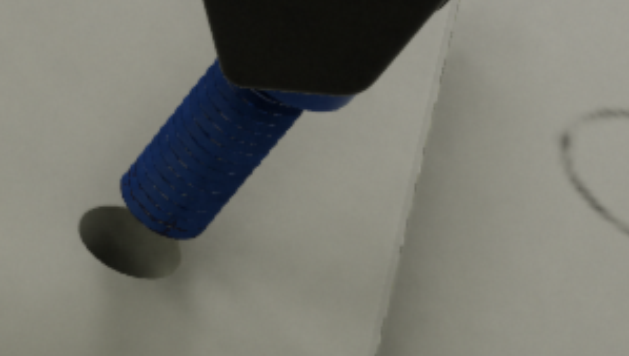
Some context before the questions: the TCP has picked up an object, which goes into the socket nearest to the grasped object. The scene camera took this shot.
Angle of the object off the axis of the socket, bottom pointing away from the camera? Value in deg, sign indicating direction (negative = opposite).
4
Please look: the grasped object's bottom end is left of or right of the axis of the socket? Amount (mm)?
right, 1.1 mm
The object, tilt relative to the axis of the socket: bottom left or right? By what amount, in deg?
left, 11 deg
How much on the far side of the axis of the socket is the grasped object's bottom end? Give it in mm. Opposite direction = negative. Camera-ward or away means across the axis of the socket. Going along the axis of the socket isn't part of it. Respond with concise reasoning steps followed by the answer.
Bottom at (162, 203), socket at (130, 241)
Gap along the axis ≈ 3.9 mm
Pushed straight in, it lands at (147, 238)
Its miss has a component of 9.5 px away from the camera
Scale that way ≈ 6.85 px/mm
Offset = 9.5 / 6.85 = 1.4 mm
=> 1.4
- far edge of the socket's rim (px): (143, 213)
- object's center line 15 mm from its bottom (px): (255, 91)
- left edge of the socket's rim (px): (81, 218)
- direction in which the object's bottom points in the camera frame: [-0.46, 0.59, 0.66]
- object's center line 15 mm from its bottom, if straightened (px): (226, 65)
